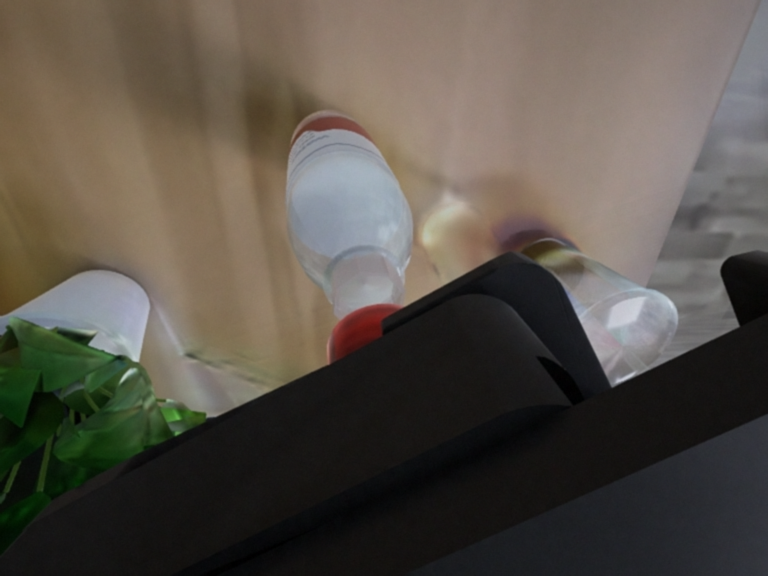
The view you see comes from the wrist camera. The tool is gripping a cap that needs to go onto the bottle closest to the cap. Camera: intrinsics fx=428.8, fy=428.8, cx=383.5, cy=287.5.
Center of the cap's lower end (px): (380, 347)
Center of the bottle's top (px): (369, 303)
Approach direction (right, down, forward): [-0.17, -0.52, 0.83]
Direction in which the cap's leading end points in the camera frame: [-0.16, -0.53, 0.84]
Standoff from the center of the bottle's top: 0.027 m
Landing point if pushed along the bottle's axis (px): (368, 298)
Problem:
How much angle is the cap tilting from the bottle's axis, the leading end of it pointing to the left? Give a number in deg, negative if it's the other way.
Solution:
-1
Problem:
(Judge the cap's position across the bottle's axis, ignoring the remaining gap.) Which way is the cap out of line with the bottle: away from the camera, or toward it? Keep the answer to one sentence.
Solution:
It is out of line toward the camera.
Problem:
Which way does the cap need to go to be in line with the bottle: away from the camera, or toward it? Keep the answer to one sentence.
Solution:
It needs to go away from the camera.
